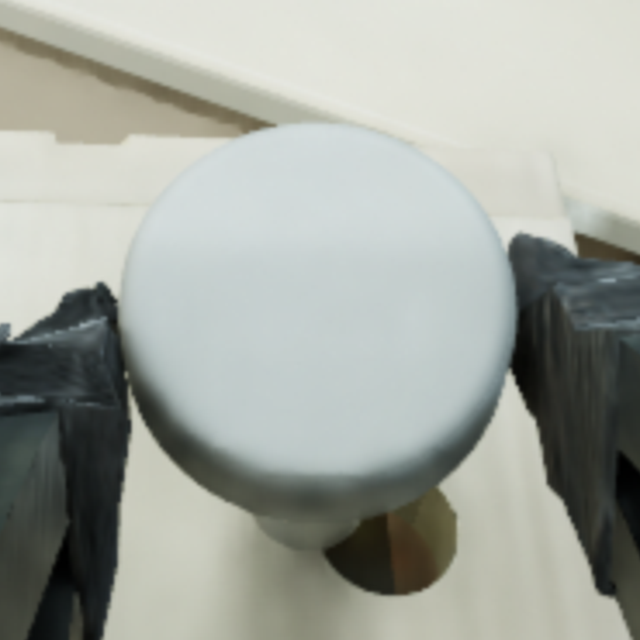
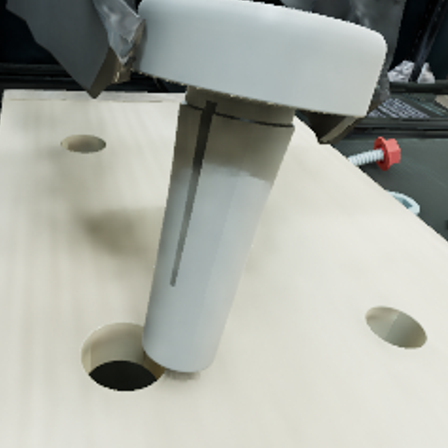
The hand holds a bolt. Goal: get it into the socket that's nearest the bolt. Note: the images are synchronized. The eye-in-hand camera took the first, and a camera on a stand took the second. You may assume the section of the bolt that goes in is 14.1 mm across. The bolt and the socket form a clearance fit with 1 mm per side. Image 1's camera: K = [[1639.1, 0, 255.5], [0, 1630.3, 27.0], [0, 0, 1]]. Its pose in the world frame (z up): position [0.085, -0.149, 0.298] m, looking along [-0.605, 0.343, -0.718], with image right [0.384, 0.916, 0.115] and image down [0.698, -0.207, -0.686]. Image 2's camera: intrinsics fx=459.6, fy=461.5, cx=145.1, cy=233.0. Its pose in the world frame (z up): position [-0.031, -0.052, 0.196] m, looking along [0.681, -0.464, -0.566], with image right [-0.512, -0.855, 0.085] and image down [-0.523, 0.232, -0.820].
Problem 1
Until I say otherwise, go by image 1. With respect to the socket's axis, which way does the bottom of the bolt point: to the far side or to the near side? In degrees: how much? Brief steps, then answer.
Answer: If it were straight, the bolt would be seen about 29° from end-on
It's seen about 17° from end-on
Its top leans 29 - 17 = 12° to the near side, so its bottom points to the far side
=> Far side, 12°

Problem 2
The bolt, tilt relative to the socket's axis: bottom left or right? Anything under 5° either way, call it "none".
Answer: none
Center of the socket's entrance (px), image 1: (386, 526)
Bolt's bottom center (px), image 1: (307, 490)
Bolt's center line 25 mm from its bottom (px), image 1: (311, 414)
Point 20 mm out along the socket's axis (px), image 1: (419, 437)
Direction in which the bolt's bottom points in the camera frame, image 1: [0.01, 0.54, 0.84]
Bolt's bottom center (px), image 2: (178, 348)
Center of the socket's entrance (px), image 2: (124, 353)
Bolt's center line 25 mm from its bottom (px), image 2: (209, 222)
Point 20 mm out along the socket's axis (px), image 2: (131, 271)
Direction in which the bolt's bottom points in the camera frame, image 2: [-0.18, 0.91, 0.38]
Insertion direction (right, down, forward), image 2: [-0.08, 0.82, 0.57]
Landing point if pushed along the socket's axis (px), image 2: (175, 360)
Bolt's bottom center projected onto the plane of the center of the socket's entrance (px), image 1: (303, 504)

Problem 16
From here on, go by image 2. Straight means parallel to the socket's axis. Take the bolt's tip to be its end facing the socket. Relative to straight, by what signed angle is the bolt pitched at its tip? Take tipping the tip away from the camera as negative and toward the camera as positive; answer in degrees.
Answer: +12°
